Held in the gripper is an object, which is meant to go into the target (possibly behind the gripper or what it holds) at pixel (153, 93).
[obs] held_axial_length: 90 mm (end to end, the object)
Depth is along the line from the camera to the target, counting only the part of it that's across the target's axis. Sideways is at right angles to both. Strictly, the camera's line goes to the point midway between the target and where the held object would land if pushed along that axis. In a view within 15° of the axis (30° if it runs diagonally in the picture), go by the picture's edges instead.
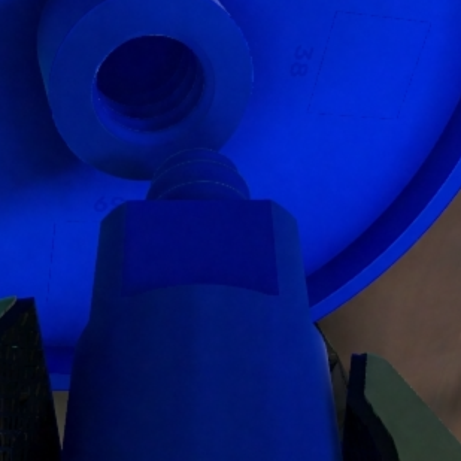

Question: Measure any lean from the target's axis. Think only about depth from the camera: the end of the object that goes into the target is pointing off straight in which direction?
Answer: Toward the camera
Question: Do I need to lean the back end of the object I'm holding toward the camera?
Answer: Yes.
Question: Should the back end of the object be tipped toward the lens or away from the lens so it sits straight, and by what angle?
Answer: Toward the lens, 4°
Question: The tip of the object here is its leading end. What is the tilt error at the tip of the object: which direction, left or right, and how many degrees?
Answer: Right, 16°
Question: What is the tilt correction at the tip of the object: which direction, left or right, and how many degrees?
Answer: Left, 16°
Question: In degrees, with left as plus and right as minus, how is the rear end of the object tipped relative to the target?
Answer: +16°
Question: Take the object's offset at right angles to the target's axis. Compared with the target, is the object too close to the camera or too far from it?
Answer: Too far
